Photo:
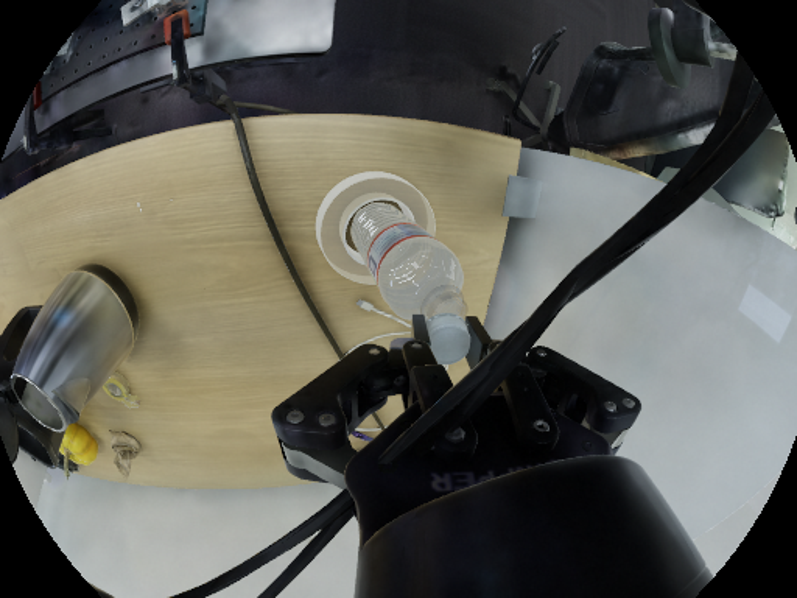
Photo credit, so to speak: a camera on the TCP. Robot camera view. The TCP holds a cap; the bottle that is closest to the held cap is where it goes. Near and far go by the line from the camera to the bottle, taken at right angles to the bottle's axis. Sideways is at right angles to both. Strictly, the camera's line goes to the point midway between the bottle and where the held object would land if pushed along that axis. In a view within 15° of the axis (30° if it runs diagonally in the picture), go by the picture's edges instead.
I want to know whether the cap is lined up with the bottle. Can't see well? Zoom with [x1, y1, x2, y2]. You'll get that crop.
[320, 260, 480, 420]
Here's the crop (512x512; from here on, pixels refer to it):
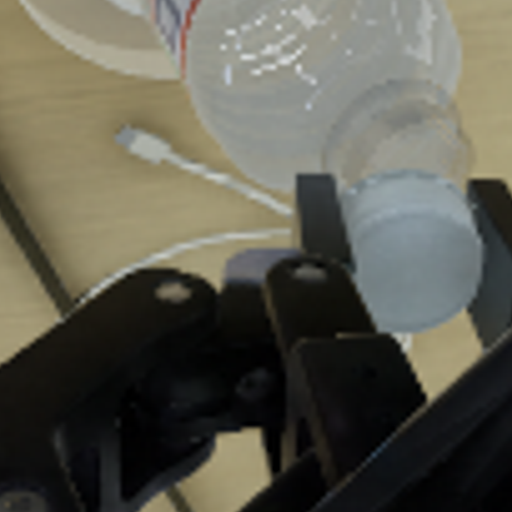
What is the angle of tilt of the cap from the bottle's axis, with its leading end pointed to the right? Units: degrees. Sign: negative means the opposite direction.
+10
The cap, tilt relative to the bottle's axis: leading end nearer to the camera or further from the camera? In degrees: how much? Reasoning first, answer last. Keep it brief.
Leading end at (399, 239)
10 mm back along its center line: (407, 269)
If it were straight, that would be at (423, 273)
The difference has a component of 10.5 px nearer to the camera
At about 3.81 px/mm, that's 10.5 / 3.81 = 2.8 mm
Its rear end leans asin(2.8 / 10) = 16° that way, so its leading end points further from the camera
Final answer: 16° further
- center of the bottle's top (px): (419, 176)
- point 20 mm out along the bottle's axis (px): (468, 237)
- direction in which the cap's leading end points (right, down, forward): [-0.01, -0.41, 0.91]
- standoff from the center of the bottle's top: 13.7 mm
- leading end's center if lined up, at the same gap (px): (452, 217)
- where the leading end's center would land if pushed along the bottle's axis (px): (368, 196)
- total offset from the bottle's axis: 10.8 mm
